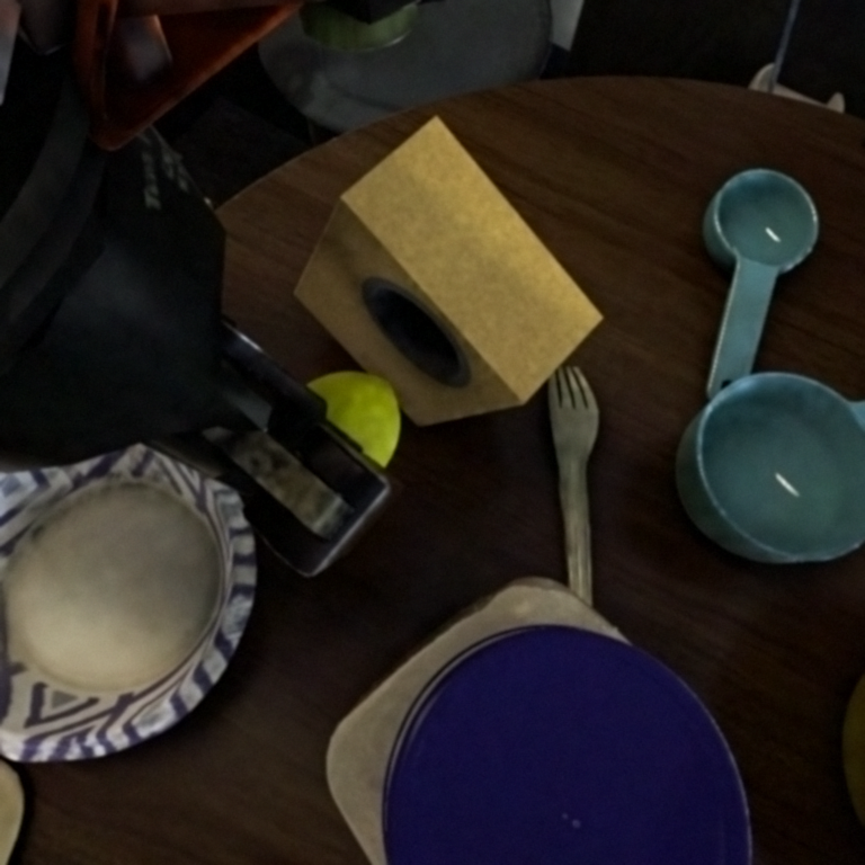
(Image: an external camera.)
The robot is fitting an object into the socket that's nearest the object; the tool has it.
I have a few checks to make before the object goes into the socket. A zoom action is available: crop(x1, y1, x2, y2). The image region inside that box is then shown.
crop(240, 260, 500, 520)
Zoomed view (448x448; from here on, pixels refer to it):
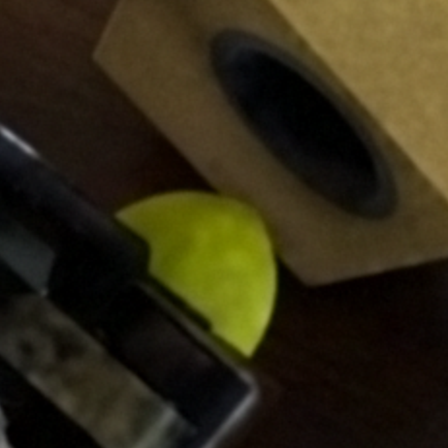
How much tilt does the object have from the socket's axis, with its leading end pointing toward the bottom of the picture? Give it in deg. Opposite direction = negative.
-1
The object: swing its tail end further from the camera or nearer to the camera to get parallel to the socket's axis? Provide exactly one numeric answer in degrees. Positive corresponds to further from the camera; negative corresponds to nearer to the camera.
-1
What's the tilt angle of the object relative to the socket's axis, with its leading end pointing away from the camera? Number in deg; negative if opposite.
-1
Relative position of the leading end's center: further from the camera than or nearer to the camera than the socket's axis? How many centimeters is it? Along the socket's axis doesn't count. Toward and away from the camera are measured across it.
further, 0.6 cm
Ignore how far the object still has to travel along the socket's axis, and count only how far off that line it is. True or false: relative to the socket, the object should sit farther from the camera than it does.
False
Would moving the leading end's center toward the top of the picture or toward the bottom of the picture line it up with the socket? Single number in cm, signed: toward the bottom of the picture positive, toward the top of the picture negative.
-0.6
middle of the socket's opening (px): [301, 128]
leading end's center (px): [254, 211]
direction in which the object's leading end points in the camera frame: [0.66, -0.71, 0.26]
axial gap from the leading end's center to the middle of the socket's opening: 2.1 cm
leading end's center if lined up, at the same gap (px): [240, 187]
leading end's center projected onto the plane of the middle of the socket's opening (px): [313, 153]
